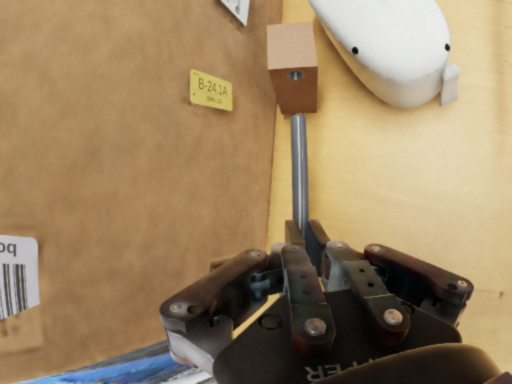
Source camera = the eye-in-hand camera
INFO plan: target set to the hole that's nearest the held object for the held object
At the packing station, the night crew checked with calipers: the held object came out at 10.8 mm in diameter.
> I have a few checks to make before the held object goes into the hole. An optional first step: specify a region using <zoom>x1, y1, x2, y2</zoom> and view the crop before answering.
<zoom>220, 60, 350, 190</zoom>
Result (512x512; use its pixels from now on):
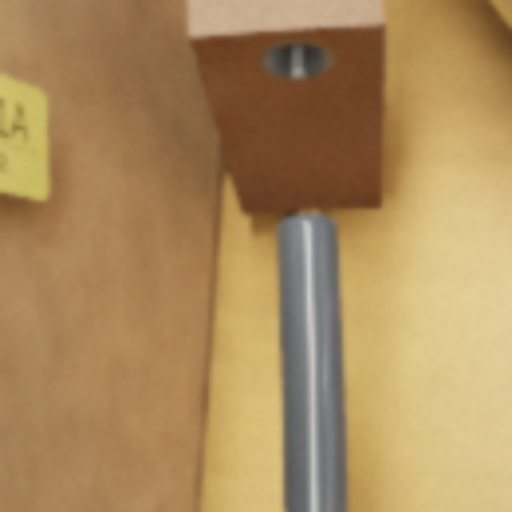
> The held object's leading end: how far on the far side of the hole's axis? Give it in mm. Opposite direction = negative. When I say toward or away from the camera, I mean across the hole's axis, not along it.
0.0
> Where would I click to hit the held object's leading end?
(306, 221)
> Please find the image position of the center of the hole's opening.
(297, 60)
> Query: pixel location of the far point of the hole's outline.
(298, 77)
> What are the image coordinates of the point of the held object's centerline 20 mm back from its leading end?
(311, 329)
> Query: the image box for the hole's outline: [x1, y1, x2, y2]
[265, 44, 328, 76]
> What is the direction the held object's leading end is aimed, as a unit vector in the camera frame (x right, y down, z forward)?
[-0.01, -1.00, 0.09]
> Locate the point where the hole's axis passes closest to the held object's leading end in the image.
(306, 220)
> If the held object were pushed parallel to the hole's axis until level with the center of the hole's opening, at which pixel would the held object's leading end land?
(296, 60)
